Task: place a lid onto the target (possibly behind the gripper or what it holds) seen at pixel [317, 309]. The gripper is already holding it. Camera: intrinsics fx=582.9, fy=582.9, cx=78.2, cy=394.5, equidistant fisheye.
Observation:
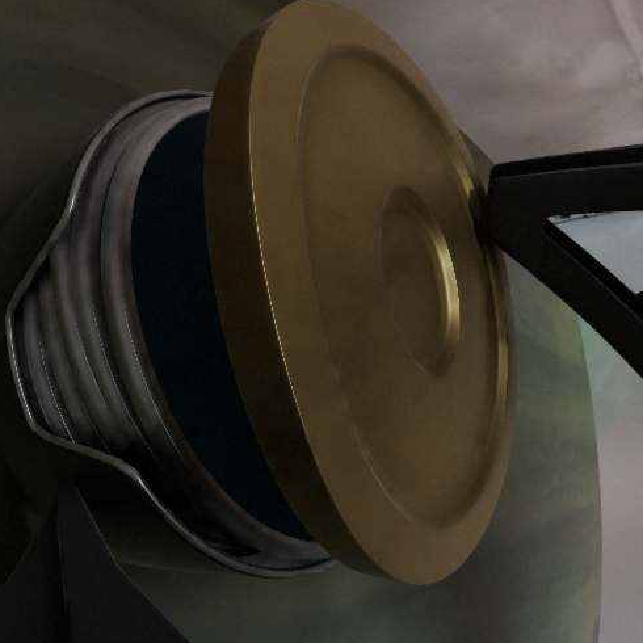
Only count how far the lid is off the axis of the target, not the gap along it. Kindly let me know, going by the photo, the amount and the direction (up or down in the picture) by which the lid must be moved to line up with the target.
Up, 0.8 mm
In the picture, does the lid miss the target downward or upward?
It misses downward in the picture.
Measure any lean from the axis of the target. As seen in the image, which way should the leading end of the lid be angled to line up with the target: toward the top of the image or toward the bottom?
bottom
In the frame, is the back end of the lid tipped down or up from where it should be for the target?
down
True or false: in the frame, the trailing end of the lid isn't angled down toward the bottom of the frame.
False
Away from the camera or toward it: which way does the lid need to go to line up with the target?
away
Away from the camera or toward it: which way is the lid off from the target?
toward
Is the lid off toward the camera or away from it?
toward
